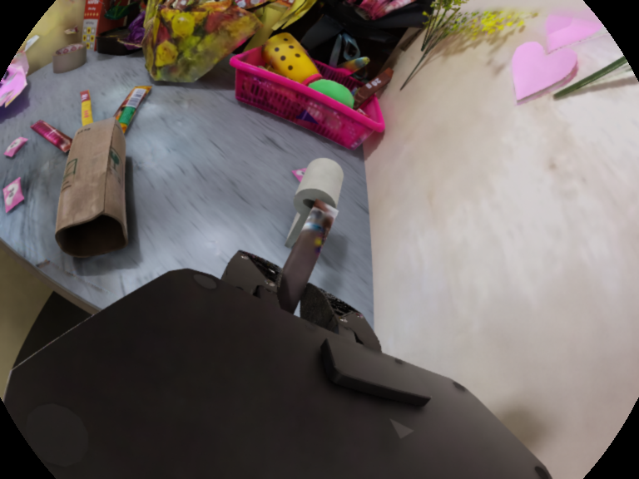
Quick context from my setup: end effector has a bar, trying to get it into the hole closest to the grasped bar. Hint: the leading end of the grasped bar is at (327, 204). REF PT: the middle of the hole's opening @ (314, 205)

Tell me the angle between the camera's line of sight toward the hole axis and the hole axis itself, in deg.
43°

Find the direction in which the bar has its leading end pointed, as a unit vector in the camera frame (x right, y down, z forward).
[0.36, -0.80, 0.48]

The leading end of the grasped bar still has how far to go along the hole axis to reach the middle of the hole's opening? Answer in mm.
2.7 mm

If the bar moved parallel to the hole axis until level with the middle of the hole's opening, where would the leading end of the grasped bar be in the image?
(328, 202)

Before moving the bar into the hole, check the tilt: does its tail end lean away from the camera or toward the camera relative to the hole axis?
Away

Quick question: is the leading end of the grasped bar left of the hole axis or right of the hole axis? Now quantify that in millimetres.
Right, 10.8 mm

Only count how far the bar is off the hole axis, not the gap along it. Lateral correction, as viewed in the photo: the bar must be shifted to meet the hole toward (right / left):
Left

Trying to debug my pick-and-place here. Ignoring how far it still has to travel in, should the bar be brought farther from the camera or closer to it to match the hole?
Farther
